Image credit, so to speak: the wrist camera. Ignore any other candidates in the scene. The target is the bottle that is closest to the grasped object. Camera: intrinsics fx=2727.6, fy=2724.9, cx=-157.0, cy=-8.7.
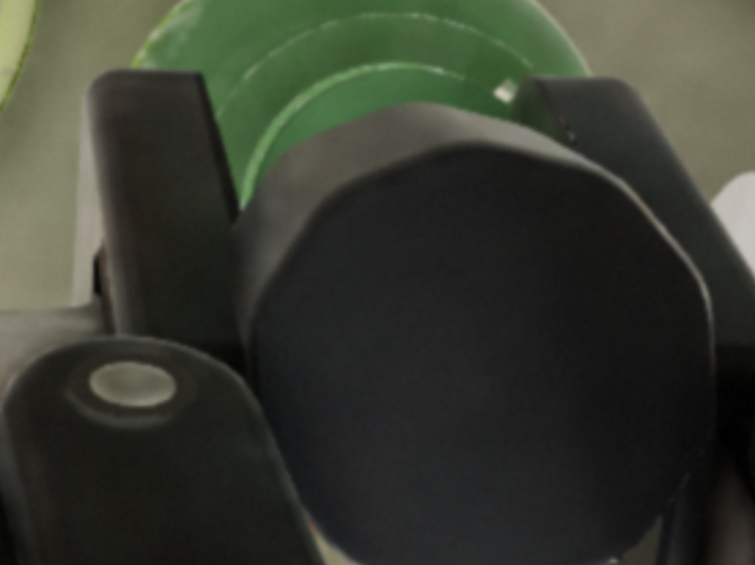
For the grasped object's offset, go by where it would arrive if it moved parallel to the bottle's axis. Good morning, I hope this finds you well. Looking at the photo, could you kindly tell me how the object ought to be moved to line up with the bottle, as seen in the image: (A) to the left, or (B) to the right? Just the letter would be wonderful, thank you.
B
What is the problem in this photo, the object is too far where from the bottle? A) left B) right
A
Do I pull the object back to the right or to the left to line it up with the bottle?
right
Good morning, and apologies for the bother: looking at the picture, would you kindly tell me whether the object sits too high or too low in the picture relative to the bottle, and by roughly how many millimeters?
Too low, by 3 mm
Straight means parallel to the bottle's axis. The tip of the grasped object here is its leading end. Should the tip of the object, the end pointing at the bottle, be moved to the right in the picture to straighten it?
Yes
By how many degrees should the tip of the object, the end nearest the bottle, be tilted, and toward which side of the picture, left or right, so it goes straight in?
7° to the right
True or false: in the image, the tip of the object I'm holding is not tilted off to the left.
False
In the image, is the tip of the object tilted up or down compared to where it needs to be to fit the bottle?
up
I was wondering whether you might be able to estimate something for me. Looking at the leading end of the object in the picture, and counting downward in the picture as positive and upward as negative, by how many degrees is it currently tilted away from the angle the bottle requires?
-8°
